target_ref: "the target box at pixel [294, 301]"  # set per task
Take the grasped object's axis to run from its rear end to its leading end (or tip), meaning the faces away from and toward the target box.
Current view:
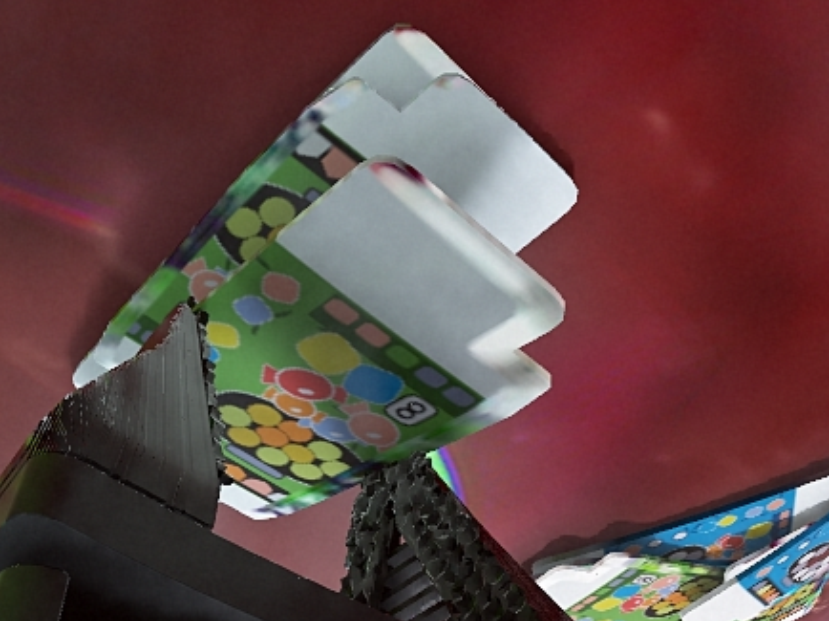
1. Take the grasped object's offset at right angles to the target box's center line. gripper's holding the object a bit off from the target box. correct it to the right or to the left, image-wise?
to the right
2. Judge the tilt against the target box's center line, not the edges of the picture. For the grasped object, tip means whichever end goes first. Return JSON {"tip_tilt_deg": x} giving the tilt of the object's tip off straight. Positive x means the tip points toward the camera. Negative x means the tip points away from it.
{"tip_tilt_deg": 8}
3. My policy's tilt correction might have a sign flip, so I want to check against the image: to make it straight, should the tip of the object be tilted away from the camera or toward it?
The tip should be tilted away from the camera.
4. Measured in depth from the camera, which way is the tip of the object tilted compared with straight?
Toward the camera
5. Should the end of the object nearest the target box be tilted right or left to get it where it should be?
left
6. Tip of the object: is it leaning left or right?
Right.
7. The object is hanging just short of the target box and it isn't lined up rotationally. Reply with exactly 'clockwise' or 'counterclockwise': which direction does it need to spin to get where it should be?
clockwise
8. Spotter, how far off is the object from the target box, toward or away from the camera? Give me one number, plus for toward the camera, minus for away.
-6 mm
